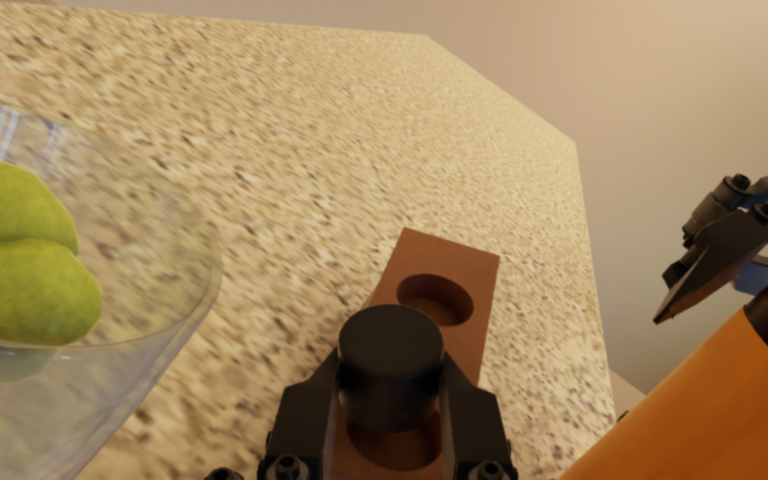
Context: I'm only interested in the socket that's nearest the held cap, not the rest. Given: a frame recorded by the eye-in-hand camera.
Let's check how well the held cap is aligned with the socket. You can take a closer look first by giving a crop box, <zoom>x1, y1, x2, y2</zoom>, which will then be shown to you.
<zoom>260, 240, 500, 480</zoom>
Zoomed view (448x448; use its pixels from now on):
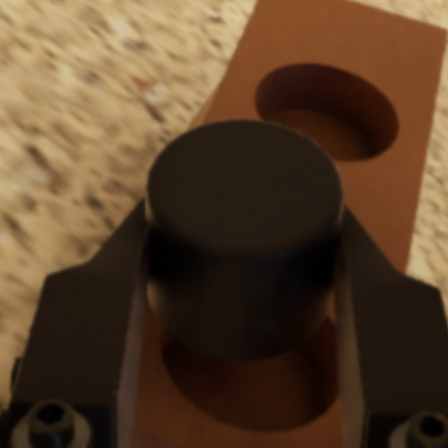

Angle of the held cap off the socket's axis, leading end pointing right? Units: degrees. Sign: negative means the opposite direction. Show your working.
Leading end at [239, 284]
20 mm back along its center line: [244, 198]
If it were straight, that would be at [263, 199]
The difference has a component of 18.8 px left
At about 6.36 px/mm, that's 18.8 / 6.36 = 3.0 mm
Its rear end leans asin(3.0 / 20) = 9° that way, so its leading end points right
=> 9

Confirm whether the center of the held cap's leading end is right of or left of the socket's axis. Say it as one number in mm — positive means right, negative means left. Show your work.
Leading end at [239, 284], socket at [254, 347]
Gap along the axis ≈ 14.1 mm
Pushed straight in, it lands at [224, 338]
Its miss has a component of 30.6 px left
Scale that way ≈ 5.76 px/mm
Offset = 30.6 / 5.76 = 5.3 mm
=> -5.3

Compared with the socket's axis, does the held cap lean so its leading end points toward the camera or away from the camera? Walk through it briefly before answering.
If it were straight, the held cap would be seen about 43° from end-on
It's seen about 41° from end-on
Its rear end leans 43 - 41 = 2° toward the camera, so its leading end points away from the camera
=> away
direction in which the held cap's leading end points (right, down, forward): [-0.03, 0.82, 0.57]
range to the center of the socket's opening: 20.8 cm
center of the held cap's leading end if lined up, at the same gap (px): [270, 293]
